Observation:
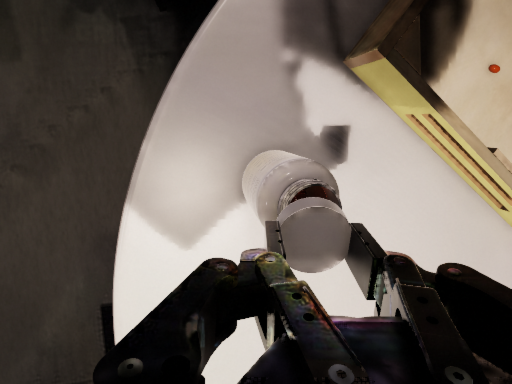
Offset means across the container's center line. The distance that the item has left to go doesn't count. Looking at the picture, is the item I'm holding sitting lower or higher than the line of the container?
lower
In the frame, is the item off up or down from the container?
down
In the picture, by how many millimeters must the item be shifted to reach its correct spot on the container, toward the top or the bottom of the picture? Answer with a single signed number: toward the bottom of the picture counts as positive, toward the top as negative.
-6.2 mm
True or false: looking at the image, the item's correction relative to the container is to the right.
True
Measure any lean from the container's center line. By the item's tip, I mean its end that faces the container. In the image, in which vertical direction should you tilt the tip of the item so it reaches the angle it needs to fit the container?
Down
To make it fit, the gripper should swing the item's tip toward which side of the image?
Left
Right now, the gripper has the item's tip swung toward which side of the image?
Right
